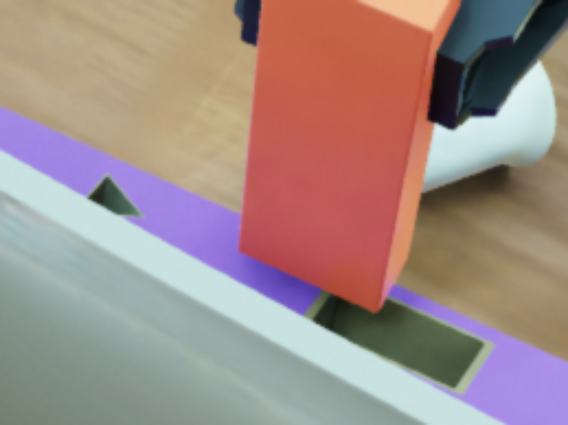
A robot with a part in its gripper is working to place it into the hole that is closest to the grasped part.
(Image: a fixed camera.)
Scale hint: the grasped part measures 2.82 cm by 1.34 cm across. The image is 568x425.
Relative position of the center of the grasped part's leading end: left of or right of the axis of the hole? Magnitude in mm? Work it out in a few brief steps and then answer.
Bottom at (322, 255), hole at (397, 333)
Gap along the axis ≈ 4.1 mm
Pushed straight in, it lands at (318, 271)
Its miss has a component of 92.0 px left
Scale that way ≈ 5.53 px/mm
Offset = 92.0 / 5.53 = 16.6 mm
Final answer: left, 16.6 mm
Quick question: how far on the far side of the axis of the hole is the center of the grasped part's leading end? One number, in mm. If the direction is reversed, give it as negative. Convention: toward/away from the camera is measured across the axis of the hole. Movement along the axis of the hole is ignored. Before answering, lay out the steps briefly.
Bottom at (322, 255), hole at (397, 333)
Gap along the axis ≈ 4.1 mm
Pushed straight in, it lands at (318, 271)
Its miss has a component of 40.8 px farther from the camera
Scale that way ≈ 3.74 px/mm
Offset = 40.8 / 3.74 = 10.9 mm
Final answer: 10.9
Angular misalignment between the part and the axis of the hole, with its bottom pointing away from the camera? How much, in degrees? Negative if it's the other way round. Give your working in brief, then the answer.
If it were straight, the part would be seen about 48° from end-on
It's seen about 31° from end-on
Its rear end leans 48 - 31 = 17° closer to the camera, so its bottom points farther from the camera
Final answer: 17
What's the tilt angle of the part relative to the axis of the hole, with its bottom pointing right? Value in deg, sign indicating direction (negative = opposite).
2
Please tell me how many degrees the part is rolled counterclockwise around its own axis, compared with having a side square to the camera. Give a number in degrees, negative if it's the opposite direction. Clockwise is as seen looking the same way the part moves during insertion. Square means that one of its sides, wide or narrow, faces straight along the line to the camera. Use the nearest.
-18
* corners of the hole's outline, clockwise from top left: (342, 278), (485, 343), (454, 389), (309, 322)
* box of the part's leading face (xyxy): [236, 196, 408, 315]
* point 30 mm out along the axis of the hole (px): (431, 208)
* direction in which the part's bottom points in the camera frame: [-0.03, 0.42, 0.91]
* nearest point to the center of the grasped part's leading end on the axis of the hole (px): (402, 316)
